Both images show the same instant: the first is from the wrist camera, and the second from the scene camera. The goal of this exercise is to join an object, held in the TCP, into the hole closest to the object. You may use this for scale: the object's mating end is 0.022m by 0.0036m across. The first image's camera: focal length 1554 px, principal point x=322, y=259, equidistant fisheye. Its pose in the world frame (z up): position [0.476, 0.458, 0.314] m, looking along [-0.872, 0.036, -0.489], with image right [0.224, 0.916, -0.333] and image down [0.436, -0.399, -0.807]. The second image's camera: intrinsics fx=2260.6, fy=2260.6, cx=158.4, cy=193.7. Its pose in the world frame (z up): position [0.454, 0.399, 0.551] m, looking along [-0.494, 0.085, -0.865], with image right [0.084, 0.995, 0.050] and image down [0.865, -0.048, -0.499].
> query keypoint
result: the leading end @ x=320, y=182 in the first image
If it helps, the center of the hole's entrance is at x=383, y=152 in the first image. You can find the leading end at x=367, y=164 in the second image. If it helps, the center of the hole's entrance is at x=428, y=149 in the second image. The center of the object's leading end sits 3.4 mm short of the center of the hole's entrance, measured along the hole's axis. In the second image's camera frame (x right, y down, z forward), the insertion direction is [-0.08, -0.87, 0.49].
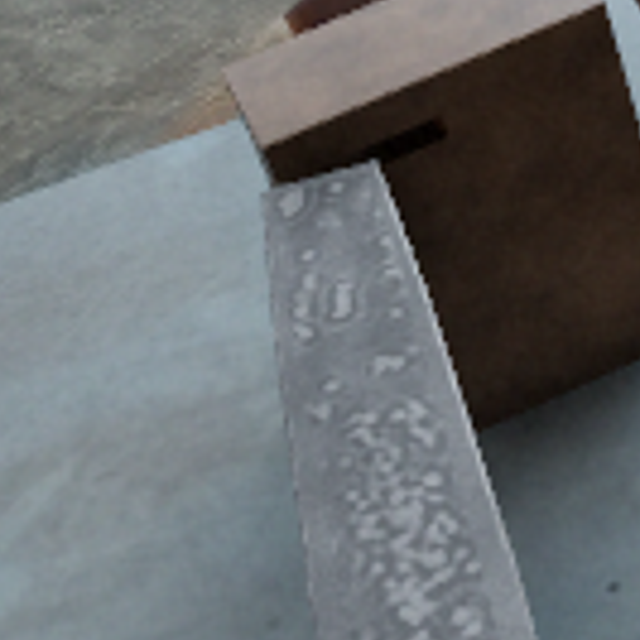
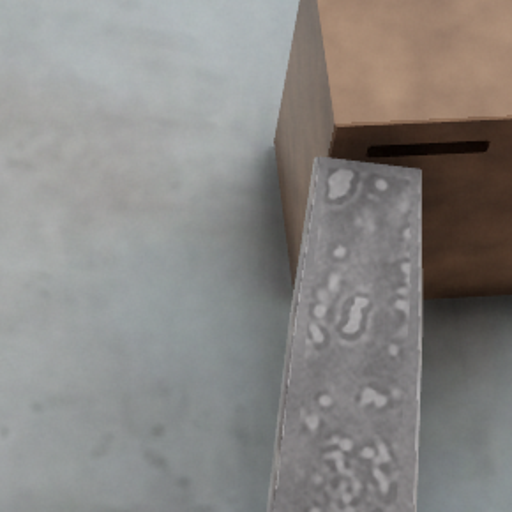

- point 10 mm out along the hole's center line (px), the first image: x=399, y=176
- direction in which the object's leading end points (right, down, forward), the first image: [-0.16, -0.69, 0.70]
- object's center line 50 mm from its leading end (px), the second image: x=348, y=438
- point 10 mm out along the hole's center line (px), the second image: x=435, y=196
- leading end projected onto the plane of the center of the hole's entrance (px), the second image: x=365, y=148
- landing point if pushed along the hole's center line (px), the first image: x=315, y=174
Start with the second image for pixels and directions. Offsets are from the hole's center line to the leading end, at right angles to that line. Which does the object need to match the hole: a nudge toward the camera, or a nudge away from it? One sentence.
It needs a nudge away from the camera.
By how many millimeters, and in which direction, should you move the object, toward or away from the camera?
4 mm away from the camera
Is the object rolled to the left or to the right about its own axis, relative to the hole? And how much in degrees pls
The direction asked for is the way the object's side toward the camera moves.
right, 3.6°
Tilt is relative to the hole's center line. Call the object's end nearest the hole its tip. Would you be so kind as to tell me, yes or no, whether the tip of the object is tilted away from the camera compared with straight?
No
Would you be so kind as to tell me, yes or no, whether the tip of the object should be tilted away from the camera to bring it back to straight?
Yes
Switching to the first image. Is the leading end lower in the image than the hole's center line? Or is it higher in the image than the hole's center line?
lower
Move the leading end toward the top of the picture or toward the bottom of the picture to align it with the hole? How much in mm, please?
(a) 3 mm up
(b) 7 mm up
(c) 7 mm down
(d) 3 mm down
a
